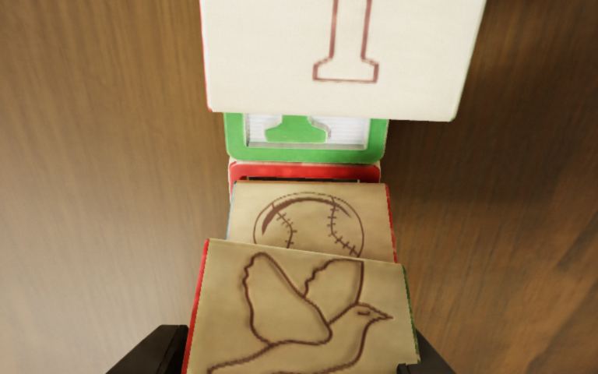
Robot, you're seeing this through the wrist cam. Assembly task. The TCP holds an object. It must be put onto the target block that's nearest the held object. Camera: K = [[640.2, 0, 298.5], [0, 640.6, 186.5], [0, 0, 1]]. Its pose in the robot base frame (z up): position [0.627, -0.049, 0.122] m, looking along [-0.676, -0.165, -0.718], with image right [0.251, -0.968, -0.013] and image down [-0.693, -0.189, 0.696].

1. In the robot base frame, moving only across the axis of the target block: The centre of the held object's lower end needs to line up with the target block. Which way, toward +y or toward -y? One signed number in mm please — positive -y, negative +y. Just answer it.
-2.6
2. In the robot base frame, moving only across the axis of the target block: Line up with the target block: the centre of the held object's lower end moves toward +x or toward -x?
+x
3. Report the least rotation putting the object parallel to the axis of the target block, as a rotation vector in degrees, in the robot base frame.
[1, -5, 0]
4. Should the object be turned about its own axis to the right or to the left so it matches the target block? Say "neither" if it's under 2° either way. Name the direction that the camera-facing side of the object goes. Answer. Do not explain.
left
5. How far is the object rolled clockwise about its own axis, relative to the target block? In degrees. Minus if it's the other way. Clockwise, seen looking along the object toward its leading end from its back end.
9
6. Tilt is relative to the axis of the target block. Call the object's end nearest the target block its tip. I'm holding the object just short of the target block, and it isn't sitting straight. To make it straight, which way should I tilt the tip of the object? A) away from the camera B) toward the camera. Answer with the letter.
B
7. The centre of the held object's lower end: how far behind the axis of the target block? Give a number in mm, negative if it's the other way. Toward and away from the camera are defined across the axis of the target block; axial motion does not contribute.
19.6
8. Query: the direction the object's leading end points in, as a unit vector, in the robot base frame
[-0.08, -0.02, -1.00]
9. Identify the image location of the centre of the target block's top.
(307, 100)
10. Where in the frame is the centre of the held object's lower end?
(290, 308)
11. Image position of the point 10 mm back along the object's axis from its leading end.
(289, 360)
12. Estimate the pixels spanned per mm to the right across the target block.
5.7
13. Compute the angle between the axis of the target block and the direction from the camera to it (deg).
36
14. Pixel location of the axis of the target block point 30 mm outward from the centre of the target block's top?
(306, 225)
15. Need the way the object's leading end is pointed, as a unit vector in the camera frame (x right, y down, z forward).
[0.01, -0.63, 0.77]
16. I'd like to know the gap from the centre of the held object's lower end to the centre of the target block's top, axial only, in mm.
30.5
